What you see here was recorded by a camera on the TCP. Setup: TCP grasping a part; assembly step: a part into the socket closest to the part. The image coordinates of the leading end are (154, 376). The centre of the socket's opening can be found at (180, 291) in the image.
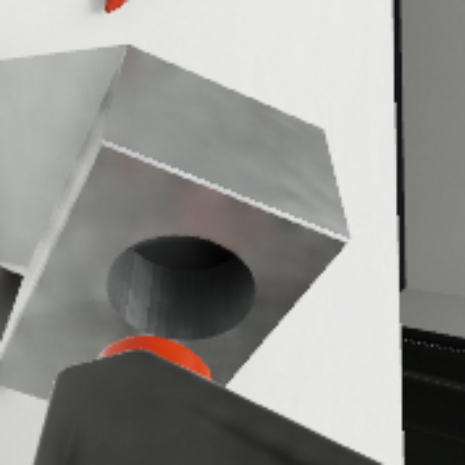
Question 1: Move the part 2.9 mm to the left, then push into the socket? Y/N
No. That move goes the wrong way. Tilt the part's tail end 6° to the right and 3° away from the viewer, pivoting on its leading end. Move the part 2.9 mm to the right. Then slide it straight in.
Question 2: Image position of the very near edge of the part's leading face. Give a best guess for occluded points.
(157, 335)
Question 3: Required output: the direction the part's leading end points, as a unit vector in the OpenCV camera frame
[0.17, -0.51, 0.84]
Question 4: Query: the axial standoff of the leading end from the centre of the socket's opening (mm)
17.8
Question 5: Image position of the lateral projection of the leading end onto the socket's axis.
(173, 384)
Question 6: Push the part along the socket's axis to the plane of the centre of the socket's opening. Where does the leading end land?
(163, 284)
